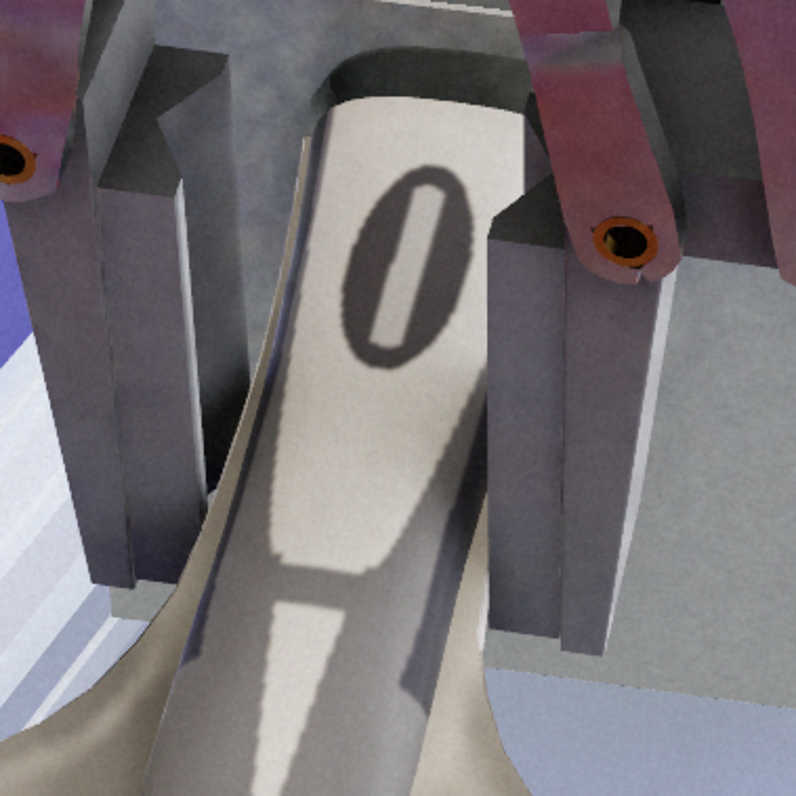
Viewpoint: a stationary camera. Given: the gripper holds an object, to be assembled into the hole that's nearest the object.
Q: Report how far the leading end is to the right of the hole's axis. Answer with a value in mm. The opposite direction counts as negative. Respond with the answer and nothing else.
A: 0.0

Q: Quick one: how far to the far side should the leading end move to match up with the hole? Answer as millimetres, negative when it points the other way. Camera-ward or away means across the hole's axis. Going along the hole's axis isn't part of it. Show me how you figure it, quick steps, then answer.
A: Leading end at (457, 172), hole at (467, 139)
Gap along the axis ≈ 2.2 mm
Pushed straight in, it lands at (461, 160)
Its miss has a component of 21.8 px to the far side
Scale that way ≈ 6.85 px/mm
Offset = 21.8 / 6.85 = 3.2 mm
=> -3.2

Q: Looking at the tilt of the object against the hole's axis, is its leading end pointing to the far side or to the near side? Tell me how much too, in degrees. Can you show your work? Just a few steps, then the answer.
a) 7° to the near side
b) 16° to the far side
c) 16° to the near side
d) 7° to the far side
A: If it were straight, the object would be seen about 40° from end-on
It's seen about 47° from end-on
Its back end leans 47 - 40 = 7° to the far side, so its leading end points to the near side
=> a
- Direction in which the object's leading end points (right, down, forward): [0.16, -0.72, 0.67]
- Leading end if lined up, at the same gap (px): (463, 151)
